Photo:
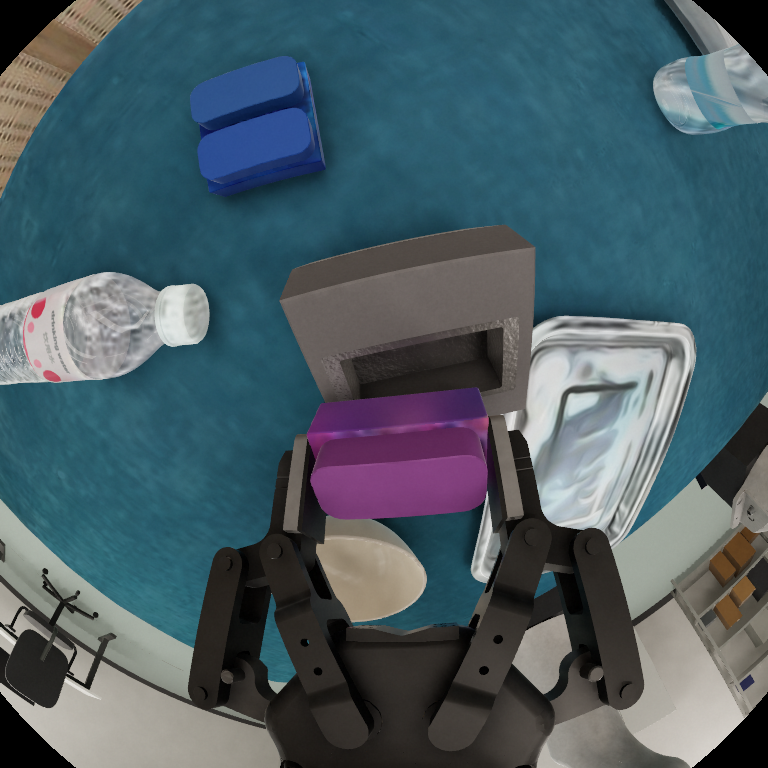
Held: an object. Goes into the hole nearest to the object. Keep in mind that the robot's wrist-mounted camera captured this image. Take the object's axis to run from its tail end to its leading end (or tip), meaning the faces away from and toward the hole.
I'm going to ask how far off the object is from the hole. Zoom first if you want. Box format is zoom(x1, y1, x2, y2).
zoom(260, 240, 610, 590)
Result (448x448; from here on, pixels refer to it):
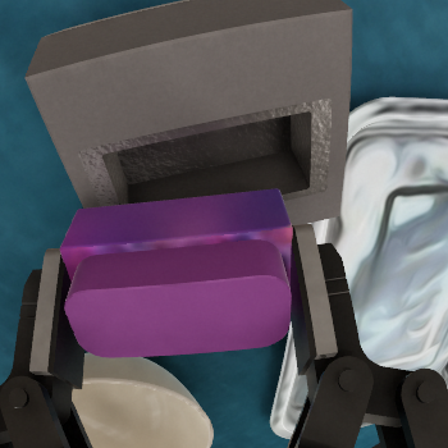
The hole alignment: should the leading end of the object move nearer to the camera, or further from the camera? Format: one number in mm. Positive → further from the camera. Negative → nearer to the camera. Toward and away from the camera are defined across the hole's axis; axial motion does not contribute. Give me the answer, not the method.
-12.9
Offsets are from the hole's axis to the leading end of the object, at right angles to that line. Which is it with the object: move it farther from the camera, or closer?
Move it closer to the camera, 12.9 mm.
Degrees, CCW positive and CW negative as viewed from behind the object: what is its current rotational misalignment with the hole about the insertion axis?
-4°
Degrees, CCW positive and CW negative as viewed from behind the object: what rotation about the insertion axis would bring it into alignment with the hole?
4°
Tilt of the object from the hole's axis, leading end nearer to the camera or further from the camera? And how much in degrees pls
15° further
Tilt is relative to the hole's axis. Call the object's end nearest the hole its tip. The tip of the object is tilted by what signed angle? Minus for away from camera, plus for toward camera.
-15°
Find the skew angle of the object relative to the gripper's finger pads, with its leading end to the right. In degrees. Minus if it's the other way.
-1
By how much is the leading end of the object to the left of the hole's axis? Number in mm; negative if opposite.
13.9
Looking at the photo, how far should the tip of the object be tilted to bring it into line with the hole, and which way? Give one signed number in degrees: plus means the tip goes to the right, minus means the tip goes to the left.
-4°
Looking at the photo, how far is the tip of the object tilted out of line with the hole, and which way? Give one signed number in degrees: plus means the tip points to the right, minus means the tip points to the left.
4°
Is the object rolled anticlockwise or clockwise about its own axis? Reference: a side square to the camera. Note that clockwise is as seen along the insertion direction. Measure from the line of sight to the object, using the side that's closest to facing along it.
Anticlockwise
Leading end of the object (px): (182, 239)
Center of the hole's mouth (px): (214, 173)
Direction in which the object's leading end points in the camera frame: [0.05, -0.47, 0.88]
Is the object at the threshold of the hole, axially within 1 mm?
No
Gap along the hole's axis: 13.4 mm
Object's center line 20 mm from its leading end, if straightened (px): (189, 292)
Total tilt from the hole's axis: 16°
